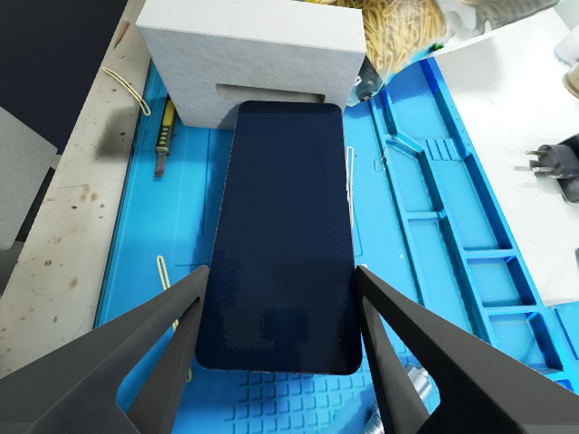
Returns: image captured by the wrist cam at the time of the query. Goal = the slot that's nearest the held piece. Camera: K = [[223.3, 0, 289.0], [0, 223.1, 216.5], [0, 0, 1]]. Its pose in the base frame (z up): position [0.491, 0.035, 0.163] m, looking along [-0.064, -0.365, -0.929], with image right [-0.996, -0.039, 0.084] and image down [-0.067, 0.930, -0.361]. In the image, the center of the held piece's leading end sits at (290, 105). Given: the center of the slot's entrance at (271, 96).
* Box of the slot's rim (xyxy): [215, 84, 324, 108]
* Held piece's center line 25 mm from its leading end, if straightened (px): (289, 132)
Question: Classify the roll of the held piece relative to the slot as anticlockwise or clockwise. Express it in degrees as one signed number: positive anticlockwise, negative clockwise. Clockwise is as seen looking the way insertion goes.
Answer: 4.3
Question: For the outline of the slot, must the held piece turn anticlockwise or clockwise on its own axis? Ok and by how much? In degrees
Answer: 4.3° clockwise
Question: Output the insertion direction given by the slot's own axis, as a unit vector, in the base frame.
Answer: [0.00, -1.00, 0.00]
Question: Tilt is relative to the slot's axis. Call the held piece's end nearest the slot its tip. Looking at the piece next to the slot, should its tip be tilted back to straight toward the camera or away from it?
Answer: Its tip should be tilted back toward the camera.
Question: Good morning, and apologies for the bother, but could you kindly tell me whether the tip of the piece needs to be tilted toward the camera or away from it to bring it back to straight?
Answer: Toward
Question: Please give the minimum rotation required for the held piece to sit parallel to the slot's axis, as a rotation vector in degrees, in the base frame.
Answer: [-3, 0, 0]
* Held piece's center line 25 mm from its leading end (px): (289, 131)
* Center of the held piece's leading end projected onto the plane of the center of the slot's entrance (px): (290, 101)
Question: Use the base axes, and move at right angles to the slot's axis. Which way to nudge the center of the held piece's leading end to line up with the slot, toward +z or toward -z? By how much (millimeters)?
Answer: 2 mm +z
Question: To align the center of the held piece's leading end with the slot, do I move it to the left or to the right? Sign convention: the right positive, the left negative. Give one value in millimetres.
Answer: -15
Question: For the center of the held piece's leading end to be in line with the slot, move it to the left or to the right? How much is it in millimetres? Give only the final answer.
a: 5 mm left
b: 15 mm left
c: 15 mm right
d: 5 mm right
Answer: b
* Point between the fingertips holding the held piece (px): (281, 275)
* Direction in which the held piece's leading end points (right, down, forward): [0.04, -0.91, 0.41]
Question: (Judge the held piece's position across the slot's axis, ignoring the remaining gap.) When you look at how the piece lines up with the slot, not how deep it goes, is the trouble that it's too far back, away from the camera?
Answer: Yes
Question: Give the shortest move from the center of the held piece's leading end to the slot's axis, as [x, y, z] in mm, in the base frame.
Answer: [14.7, 0.0, 1.8]
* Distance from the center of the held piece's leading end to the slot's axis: 15 mm
